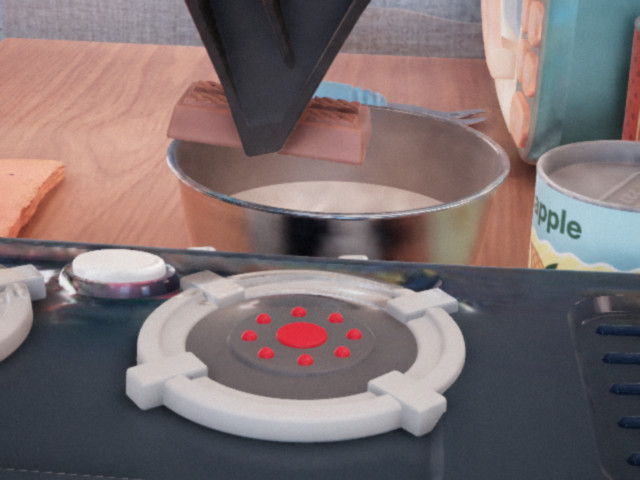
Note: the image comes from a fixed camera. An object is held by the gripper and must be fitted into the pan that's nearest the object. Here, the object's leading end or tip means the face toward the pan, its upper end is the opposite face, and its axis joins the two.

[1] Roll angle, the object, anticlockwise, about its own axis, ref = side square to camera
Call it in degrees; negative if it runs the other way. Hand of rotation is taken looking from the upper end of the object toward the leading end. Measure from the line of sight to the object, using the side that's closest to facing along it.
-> -8

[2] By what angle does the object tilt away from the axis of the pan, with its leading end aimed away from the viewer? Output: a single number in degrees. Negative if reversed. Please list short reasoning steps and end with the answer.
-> If it were straight, the object would be seen about 72° from end-on
It's seen about 70° from end-on
Its upper end leans 72 - 70 = 2° toward the viewer, so its leading end points away from the viewer
Answer: 2

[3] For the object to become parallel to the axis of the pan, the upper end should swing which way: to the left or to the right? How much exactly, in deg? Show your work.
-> Leading end at (271, 135)
10 mm back along its center line: (273, 108)
If it were straight, that would be at (271, 107)
The difference has a component of 2.3 px to the right
At about 2.92 px/mm, that's 2.3 / 2.92 = 0.8 mm
Its upper end leans asin(0.8 / 10) = 5° that way, so its leading end points to the left
Answer: Left, 5°
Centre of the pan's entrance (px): (338, 151)
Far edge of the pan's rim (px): (335, 103)
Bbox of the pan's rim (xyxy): [174, 104, 502, 212]
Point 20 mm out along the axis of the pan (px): (340, 96)
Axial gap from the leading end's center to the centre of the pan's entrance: 5.6 mm
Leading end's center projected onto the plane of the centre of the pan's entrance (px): (271, 150)
